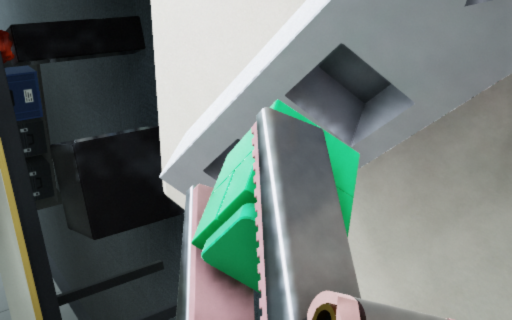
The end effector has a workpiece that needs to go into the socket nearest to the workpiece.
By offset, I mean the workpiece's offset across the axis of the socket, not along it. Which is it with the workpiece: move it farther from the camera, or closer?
Move it closer to the camera, 5 mm.

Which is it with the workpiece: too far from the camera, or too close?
Too far from the camera, 5 mm.

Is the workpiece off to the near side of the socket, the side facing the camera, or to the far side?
far

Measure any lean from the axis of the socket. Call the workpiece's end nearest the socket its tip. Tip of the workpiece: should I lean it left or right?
Right.

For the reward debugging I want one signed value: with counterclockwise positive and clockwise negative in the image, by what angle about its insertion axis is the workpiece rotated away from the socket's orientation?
2.7°

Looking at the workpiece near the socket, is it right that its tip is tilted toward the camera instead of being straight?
No

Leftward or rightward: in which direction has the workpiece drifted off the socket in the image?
Leftward
